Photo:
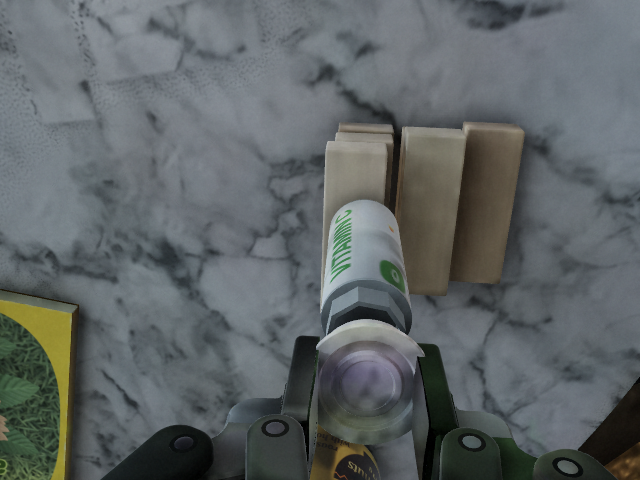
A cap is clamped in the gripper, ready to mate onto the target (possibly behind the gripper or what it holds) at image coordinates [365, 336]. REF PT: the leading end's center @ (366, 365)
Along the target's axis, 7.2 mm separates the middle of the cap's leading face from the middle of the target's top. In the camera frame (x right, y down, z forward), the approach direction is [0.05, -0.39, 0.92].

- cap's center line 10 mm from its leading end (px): (367, 381)
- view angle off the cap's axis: 26 degrees
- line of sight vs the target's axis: 32 degrees
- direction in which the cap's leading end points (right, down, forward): [0.05, -0.25, 0.97]
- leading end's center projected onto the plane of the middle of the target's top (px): (366, 351)
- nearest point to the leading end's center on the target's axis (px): (365, 349)

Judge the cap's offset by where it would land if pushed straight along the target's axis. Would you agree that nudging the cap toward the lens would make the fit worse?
No

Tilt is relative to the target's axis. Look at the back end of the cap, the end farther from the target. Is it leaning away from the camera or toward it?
Toward it
